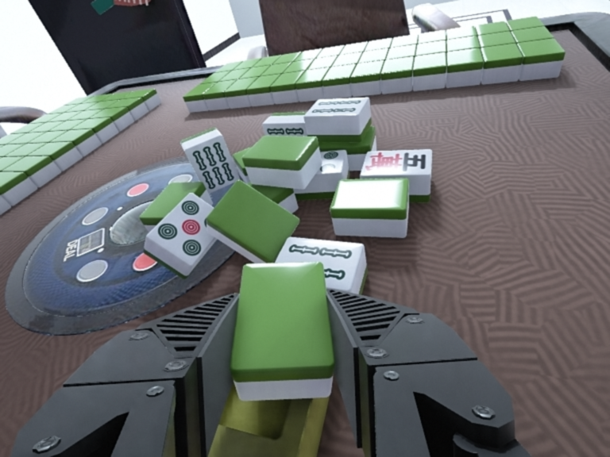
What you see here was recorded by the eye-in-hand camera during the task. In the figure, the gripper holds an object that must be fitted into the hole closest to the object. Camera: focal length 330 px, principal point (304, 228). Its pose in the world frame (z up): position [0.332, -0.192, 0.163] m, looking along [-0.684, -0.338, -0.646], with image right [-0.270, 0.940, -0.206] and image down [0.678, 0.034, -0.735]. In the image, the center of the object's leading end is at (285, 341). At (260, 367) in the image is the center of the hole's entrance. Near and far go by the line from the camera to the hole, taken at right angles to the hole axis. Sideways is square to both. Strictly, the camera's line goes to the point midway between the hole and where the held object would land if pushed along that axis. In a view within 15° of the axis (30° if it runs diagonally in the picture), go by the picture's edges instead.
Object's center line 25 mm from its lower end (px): (282, 307)
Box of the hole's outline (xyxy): [197, 313, 313, 441]
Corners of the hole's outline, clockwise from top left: (246, 313), (313, 322), (279, 441), (197, 418)
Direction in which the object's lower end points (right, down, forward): [0.00, 0.76, 0.65]
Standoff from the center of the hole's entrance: 7.0 mm
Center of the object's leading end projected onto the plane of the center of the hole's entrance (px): (289, 349)
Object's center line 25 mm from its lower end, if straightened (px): (269, 308)
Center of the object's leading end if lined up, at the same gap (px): (255, 359)

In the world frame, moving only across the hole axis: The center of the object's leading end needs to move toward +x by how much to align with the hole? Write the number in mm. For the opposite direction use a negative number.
+10.2

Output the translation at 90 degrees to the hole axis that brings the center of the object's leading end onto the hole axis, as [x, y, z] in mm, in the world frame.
[10.2, -10.6, 0.0]

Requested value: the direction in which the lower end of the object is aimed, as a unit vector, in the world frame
[0.07, -0.20, -0.98]

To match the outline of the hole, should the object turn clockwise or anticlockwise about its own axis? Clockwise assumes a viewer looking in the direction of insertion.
Clockwise

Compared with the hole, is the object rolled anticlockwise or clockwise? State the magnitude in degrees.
Anticlockwise, 18°

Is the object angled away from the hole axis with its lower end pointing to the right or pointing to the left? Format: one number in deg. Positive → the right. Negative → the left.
-11

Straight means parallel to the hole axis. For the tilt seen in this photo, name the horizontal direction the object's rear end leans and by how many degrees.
Right, 11°

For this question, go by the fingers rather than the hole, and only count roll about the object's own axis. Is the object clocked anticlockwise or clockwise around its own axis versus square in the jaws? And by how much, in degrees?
Clockwise, 1°
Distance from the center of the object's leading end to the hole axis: 14.7 mm
